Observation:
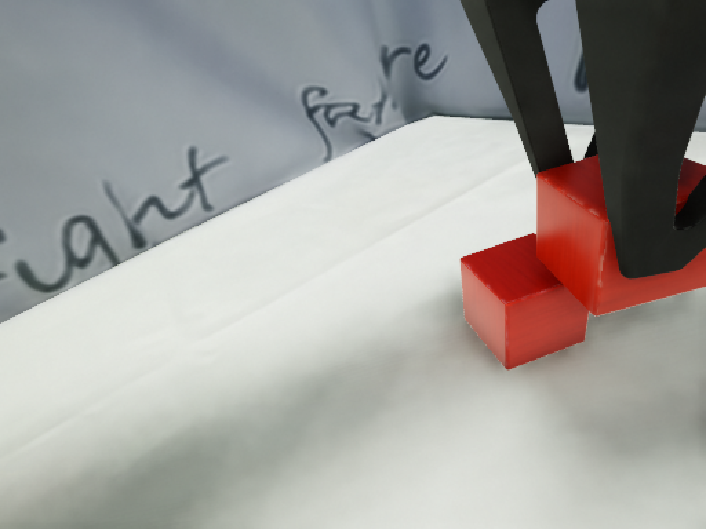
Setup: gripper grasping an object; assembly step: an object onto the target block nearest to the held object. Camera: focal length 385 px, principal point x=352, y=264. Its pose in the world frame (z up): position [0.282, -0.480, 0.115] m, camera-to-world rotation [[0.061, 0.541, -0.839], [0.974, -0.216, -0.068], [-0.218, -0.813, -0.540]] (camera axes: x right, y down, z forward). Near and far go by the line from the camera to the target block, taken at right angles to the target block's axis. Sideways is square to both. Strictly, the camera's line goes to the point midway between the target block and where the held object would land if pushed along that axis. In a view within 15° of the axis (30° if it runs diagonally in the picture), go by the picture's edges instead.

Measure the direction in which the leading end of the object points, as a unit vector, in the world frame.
[-0.02, 0.05, -1.00]
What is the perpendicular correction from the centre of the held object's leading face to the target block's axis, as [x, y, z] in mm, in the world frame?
[-16.8, -20.1, 0.0]
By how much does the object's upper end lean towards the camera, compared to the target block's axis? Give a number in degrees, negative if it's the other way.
2.3
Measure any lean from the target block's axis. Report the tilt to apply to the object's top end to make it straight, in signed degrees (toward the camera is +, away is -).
-2.3°
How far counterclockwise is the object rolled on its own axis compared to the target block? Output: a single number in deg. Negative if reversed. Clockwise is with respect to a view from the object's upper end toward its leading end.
-8.7
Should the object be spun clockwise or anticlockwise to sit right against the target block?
anticlockwise
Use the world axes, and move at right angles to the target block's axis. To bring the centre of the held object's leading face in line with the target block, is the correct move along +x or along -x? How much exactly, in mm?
17 mm -x
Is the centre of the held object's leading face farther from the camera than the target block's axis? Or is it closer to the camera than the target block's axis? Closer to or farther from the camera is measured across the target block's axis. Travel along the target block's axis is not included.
closer
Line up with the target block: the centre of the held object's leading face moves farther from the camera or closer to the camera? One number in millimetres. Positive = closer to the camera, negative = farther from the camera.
-4
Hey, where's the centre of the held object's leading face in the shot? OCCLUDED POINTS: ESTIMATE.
x=613, y=270
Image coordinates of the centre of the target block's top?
x=521, y=263
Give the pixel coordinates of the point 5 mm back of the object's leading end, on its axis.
x=615, y=256
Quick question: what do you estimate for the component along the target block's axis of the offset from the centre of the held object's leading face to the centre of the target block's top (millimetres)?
3
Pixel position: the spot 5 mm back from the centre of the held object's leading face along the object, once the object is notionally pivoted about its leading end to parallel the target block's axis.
x=615, y=256
